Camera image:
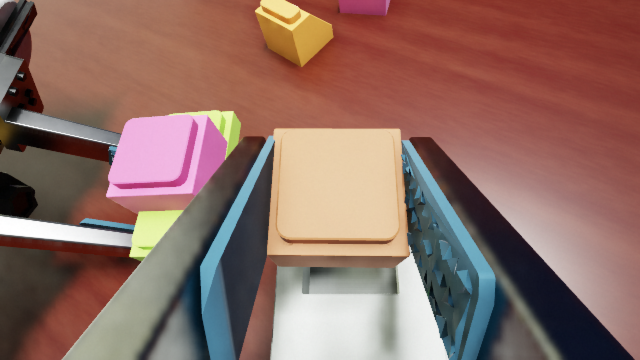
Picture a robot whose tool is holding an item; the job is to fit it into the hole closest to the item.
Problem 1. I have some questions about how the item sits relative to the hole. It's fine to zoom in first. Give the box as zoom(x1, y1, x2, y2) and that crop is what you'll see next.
zoom(240, 90, 490, 340)
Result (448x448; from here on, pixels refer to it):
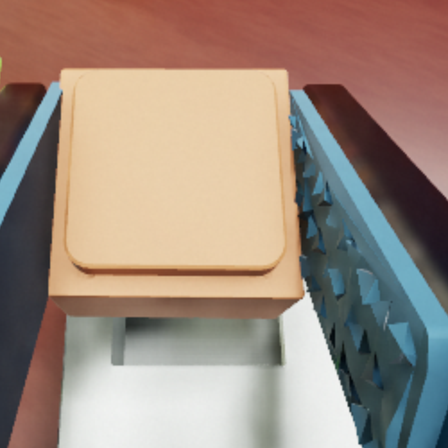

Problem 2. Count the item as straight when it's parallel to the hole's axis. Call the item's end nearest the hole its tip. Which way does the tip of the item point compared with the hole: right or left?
Left

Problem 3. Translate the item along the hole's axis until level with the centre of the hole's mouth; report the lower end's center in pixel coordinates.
[191, 279]

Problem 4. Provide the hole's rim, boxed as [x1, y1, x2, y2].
[110, 200, 286, 366]

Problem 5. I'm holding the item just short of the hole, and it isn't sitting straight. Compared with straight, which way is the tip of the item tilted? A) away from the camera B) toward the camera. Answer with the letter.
A

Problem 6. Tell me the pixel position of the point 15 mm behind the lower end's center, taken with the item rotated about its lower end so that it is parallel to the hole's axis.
[158, 176]

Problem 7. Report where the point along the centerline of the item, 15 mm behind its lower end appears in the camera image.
[173, 185]

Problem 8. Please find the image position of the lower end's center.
[171, 215]

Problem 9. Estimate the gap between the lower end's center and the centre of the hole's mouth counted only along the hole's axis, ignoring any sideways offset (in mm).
36.9

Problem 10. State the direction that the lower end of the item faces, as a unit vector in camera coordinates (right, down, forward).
[0.03, 0.36, 0.93]

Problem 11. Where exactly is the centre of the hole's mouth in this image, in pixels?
[195, 279]

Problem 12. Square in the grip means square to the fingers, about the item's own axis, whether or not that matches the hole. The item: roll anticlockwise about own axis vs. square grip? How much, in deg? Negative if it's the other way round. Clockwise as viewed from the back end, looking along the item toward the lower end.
0.2
